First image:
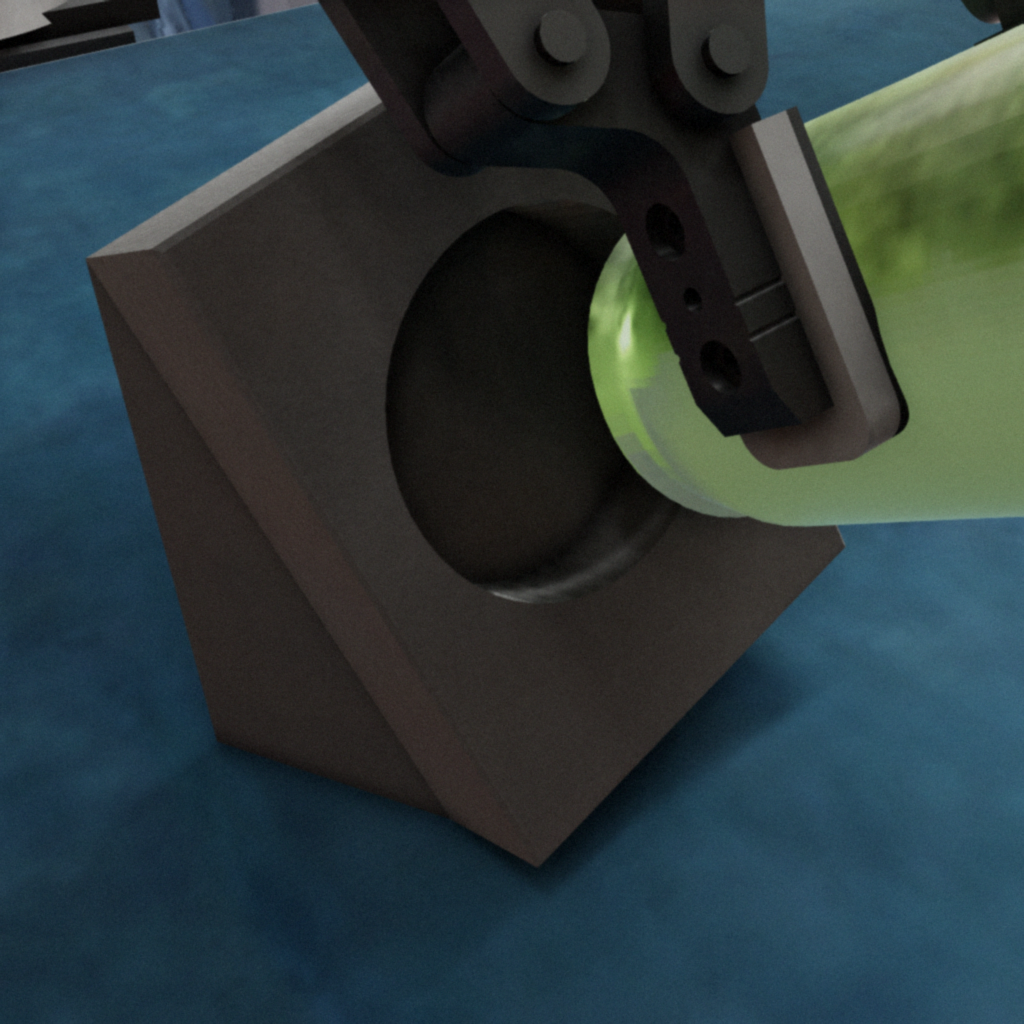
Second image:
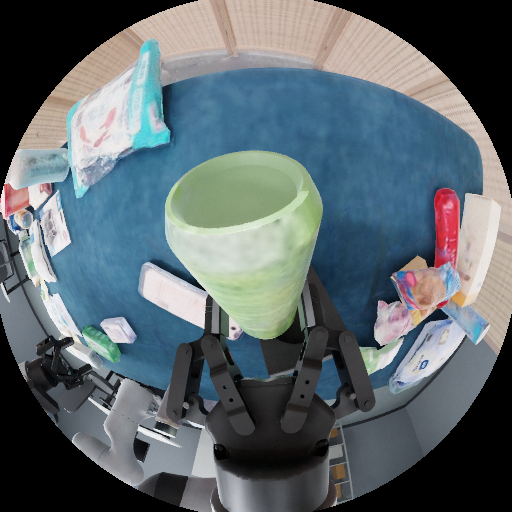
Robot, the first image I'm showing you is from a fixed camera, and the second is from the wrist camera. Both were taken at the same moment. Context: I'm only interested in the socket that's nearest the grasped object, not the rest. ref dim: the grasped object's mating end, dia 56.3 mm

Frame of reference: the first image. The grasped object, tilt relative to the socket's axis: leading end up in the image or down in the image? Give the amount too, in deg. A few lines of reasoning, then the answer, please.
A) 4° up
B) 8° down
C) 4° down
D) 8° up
Leading end at (727, 353)
50 mm back along its center line: (968, 298)
If it were straight, that would be at (1004, 359)
The difference has a component of 57.4 px up in the image
At about 7.94 px/mm, that's 57.4 / 7.94 = 7.2 mm
Its rear end leans asin(7.2 / 50) = 8° that way, so its leading end points down in the image
Answer: B

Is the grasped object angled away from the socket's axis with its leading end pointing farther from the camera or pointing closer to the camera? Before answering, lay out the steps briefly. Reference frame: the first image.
Leading end at (727, 353)
50 mm back along its center line: (968, 298)
If it were straight, that would be at (1004, 359)
The difference has a component of 33.9 px closer to the camera
At about 4.7 px/mm, that's 33.9 / 4.7 = 7.2 mm
Its rear end leans asin(7.2 / 50) = 8° that way, so its leading end points farther from the camera
Answer: farther

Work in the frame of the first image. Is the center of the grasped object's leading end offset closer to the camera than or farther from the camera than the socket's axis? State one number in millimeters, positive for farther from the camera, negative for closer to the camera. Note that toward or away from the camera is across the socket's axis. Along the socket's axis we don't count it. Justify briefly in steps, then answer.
The first image: leading end at (727, 353), socket at (560, 405)
The second image: leading end at (266, 313), socket at (295, 315)
Let g be the gap along the axis, d the offset away from the first image's camera, and s the offset downward in the first image
s ≈ -9.2 mm
In the first image it looks 26.0 mm out along the axis: 0.61 g + 0.79 d + 0.03 s = 26.0
In the second image it looks -29.2 mm across the axis (right is positive): -0.95 d + 0.3 s = -29.2
Solving: g = 7.0 mm, d = 27.8 mm
Answer: 27.8

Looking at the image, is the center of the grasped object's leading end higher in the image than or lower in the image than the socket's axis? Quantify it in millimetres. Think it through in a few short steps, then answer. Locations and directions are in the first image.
Leading end at (727, 353), socket at (560, 405)
Gap along the axis ≈ 7.1 mm
Pushed straight in, it lands at (696, 353)
Its miss has a component of 58.4 px up in the image
Scale that way ≈ 6.33 px/mm
Offset = 58.4 / 6.33 = 9.2 mm
Answer: 9.2 mm higher

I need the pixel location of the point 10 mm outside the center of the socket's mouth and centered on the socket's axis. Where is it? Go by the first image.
(602, 408)

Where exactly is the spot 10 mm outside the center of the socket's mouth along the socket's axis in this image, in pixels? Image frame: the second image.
(295, 310)

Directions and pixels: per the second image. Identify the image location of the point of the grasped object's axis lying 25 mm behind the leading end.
(264, 305)

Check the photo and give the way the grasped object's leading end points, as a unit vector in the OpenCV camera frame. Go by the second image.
[0.12, 0.56, 0.82]

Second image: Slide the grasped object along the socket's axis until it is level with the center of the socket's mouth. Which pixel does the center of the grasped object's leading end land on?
(267, 316)

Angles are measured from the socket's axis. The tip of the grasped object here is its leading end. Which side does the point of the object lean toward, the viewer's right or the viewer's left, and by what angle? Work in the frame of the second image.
The viewer's left, 3°

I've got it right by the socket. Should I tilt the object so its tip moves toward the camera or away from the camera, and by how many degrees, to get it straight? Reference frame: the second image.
Tip toward the camera, 11°

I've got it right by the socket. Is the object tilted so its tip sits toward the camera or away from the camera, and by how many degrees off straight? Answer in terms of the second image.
Tip away from the camera, 11°
